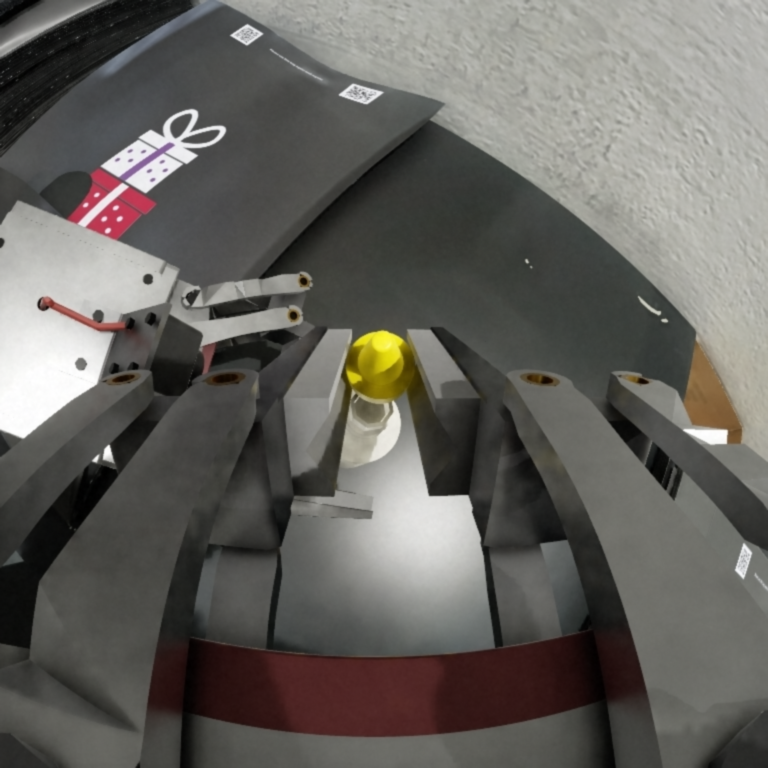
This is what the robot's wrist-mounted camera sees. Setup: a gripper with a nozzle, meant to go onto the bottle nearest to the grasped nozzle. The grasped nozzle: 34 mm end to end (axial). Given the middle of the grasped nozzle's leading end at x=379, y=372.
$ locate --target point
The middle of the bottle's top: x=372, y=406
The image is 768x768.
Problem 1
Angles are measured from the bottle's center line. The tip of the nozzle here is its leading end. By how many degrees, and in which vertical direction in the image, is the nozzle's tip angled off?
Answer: 3° up

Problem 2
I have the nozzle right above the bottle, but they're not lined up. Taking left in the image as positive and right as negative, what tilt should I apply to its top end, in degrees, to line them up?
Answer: -8°

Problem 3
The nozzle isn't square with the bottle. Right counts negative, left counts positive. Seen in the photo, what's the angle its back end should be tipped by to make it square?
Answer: -8°

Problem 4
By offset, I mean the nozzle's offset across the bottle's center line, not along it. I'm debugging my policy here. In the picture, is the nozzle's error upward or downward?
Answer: Upward

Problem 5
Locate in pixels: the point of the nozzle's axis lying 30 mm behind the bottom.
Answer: x=382, y=345

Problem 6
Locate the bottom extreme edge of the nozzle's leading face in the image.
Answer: x=379, y=404

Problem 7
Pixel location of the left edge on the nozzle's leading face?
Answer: x=347, y=372

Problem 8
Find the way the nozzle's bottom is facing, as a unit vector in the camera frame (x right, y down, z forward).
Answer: [-0.03, 0.18, 0.98]

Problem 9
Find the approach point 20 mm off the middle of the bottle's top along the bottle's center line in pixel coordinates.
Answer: x=381, y=393

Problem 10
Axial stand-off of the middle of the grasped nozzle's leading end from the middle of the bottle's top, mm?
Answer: Hard to tell when looking along the axis: about 9 to 23 mm. A side view would help.

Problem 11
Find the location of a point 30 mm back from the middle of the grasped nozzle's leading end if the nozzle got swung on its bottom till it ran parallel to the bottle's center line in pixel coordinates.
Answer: x=399, y=339

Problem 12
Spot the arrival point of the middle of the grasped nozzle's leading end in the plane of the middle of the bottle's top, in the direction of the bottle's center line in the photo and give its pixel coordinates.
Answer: x=373, y=383
